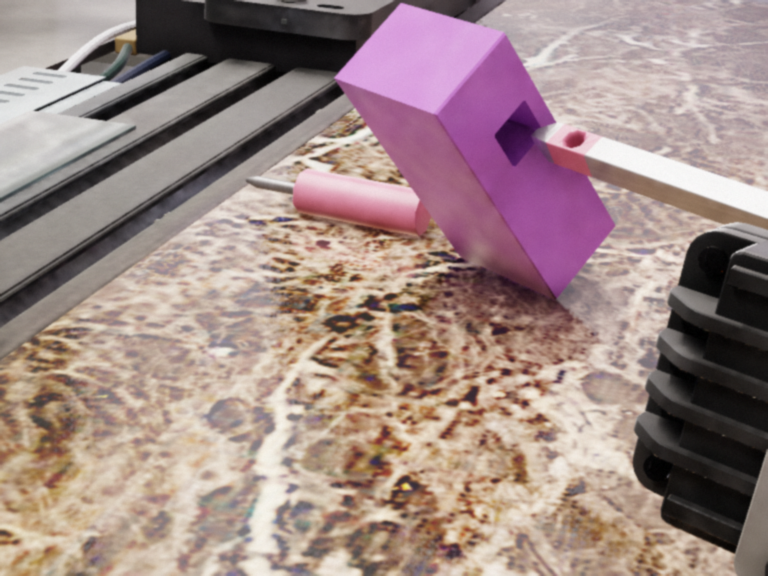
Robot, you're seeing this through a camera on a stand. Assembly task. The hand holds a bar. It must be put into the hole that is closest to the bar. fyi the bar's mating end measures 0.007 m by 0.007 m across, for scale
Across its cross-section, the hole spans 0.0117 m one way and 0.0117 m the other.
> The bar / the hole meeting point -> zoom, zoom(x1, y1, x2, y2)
zoom(470, 80, 640, 250)
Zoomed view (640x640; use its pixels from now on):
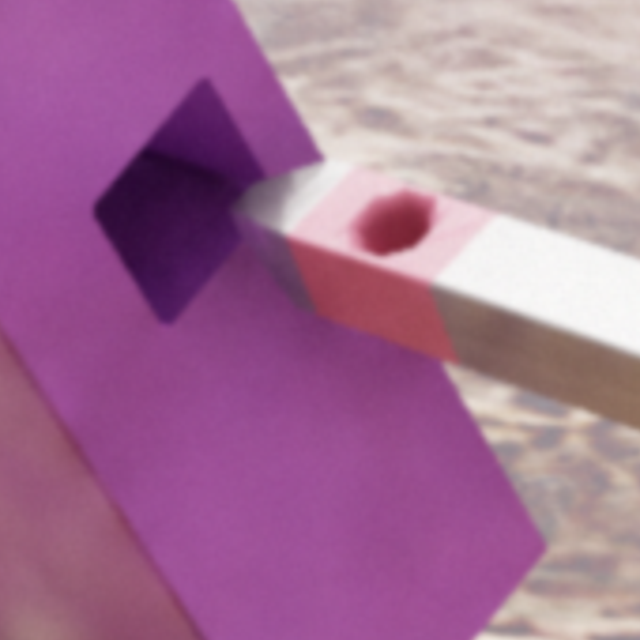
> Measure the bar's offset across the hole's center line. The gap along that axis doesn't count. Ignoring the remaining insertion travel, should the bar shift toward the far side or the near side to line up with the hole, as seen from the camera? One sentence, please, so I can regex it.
It should shift toward the near side.
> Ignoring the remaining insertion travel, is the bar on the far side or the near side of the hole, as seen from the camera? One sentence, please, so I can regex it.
It is on the far side.
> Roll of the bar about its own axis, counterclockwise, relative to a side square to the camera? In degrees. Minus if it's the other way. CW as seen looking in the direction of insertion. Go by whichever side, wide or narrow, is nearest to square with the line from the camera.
-35.9
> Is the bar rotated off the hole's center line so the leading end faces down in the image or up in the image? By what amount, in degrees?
down, 0.2°
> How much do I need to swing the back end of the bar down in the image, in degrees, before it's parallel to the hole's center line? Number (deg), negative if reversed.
0.2
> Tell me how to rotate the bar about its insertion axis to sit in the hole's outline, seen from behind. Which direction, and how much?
Counterclockwise, 6.7 degrees
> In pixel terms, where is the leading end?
(247, 209)
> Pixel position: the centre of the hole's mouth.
(185, 203)
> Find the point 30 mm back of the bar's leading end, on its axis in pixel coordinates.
(606, 333)
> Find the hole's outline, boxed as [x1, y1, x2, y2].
[89, 72, 278, 331]
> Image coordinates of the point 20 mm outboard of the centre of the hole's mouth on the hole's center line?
(417, 285)
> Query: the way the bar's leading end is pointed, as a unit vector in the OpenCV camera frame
[-0.64, -0.32, 0.70]
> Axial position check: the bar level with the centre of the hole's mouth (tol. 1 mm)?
yes
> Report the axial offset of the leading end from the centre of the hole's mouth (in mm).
0.4 mm
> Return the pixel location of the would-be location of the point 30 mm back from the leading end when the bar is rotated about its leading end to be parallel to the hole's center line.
(603, 334)
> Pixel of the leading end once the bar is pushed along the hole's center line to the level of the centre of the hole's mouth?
(242, 208)
